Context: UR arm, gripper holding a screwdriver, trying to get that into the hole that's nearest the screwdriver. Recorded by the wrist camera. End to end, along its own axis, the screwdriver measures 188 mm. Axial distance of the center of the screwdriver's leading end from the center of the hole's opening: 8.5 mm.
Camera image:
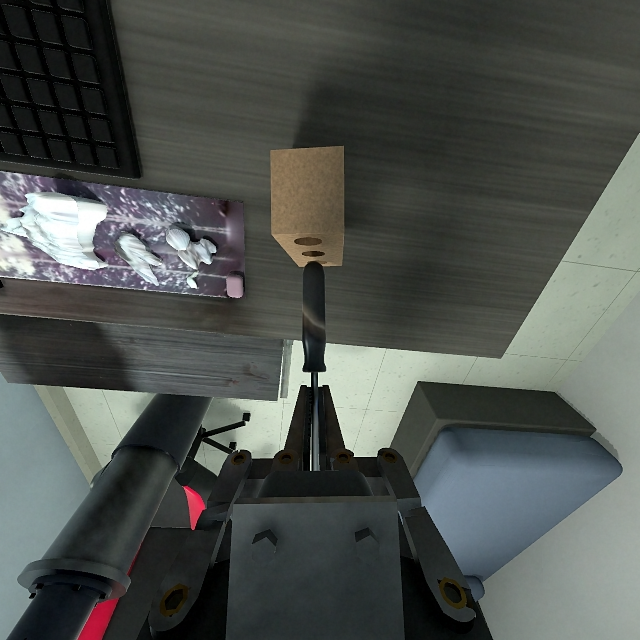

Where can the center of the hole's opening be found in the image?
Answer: (313, 253)

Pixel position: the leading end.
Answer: (313, 262)

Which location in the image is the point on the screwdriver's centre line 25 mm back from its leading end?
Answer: (313, 291)

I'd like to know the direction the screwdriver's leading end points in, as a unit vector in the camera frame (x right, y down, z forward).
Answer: [-0.01, -0.97, 0.24]

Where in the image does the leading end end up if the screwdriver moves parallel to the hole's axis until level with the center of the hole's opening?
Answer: (313, 252)

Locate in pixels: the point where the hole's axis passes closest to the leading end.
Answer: (313, 264)

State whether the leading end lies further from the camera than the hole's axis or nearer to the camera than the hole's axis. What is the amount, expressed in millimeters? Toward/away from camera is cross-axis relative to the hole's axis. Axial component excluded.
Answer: Can't tell exactly from this view: probably between 16.0 mm nearer and 1.0 mm nearer. A closer look or another angle would help.

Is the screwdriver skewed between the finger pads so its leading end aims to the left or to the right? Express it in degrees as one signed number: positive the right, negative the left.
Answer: 0

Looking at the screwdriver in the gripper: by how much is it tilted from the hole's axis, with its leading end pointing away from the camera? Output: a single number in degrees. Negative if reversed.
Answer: 15

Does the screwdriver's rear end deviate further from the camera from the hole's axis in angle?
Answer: no

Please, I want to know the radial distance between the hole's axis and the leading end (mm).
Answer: 6.1
